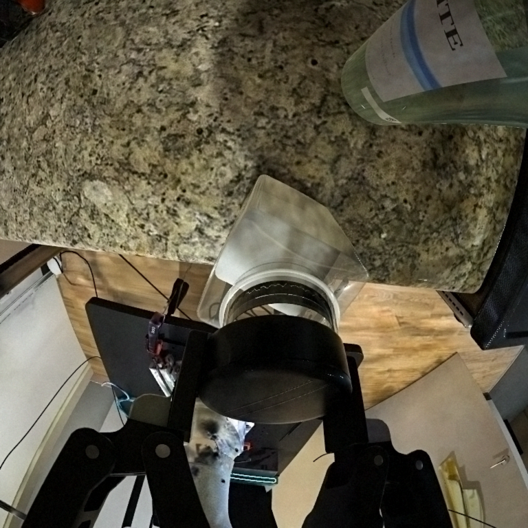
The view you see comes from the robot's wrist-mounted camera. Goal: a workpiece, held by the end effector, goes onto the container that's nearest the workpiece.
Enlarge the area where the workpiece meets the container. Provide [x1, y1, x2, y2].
[180, 210, 450, 480]
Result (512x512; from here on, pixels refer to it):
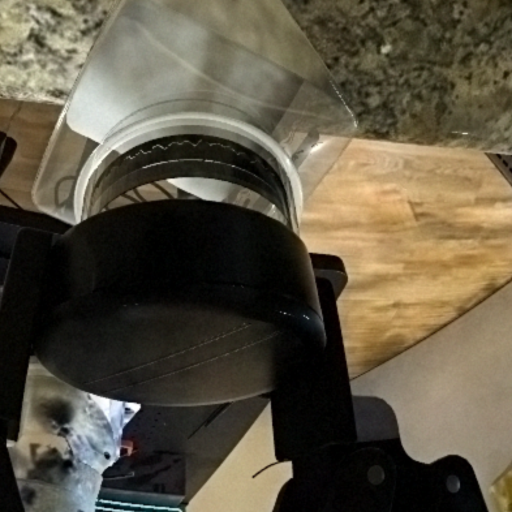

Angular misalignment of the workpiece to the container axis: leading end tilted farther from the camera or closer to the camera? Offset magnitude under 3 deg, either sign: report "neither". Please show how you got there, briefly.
If it were straight, the workpiece would be seen about 48° from end-on
It's seen about 59° from end-on
Its rear end leans 59 - 48 = 11° farther from the camera, so its leading end points closer to the camera
=> Closer

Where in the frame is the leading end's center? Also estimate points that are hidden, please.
(178, 282)

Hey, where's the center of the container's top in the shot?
(189, 262)

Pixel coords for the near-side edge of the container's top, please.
(190, 170)

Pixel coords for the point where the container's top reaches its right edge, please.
(301, 259)

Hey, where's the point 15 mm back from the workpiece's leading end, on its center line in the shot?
(179, 347)

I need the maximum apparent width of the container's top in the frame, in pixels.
225 px

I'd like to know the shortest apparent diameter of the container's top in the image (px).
157 px

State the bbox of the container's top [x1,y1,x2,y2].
[77, 171, 301, 328]

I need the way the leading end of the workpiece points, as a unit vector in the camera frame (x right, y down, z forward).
[0.02, -0.61, 0.79]

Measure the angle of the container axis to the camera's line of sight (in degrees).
46 deg

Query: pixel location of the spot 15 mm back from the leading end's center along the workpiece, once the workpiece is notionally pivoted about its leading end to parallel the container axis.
(177, 340)
